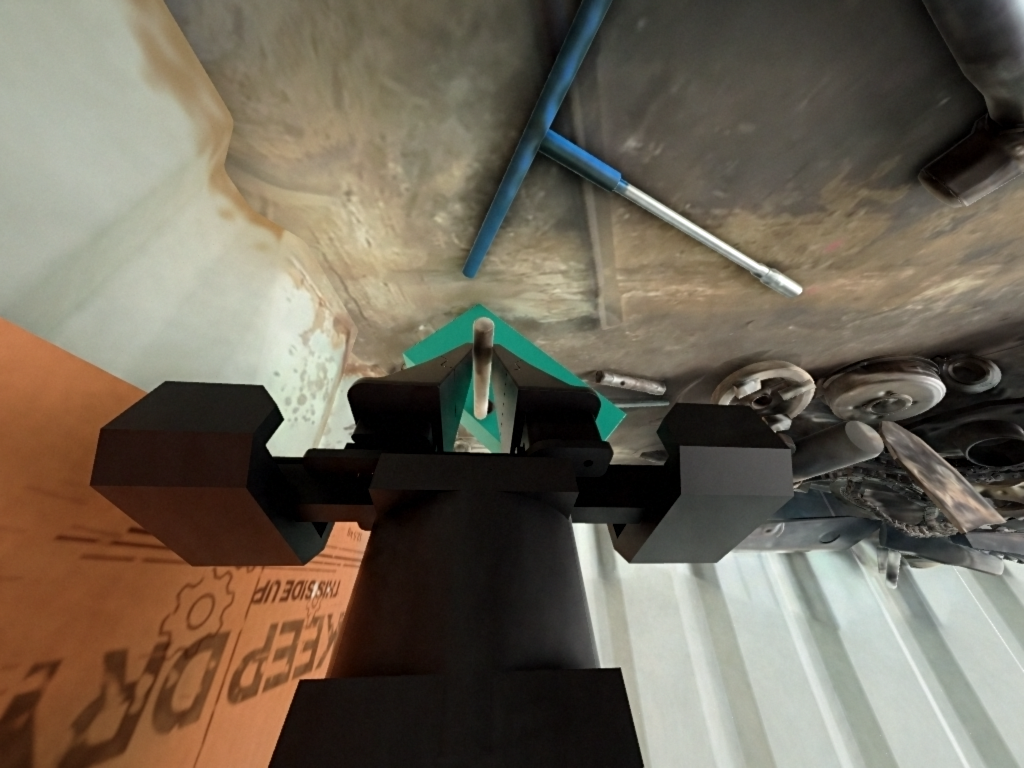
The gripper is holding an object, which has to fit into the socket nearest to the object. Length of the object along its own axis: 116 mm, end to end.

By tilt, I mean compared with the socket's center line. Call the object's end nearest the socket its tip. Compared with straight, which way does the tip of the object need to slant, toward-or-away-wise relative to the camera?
Toward the camera
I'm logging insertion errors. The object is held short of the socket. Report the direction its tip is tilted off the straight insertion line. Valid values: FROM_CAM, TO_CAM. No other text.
FROM_CAM
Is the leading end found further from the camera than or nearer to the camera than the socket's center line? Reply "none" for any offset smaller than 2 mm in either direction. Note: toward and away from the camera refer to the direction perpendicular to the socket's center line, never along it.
nearer
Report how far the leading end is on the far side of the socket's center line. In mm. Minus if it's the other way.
-9.9
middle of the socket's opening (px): (485, 406)
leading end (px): (480, 414)
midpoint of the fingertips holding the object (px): (484, 349)
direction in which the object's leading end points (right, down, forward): [-0.10, 0.46, 0.88]
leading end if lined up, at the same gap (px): (485, 403)
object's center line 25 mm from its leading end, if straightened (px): (481, 398)
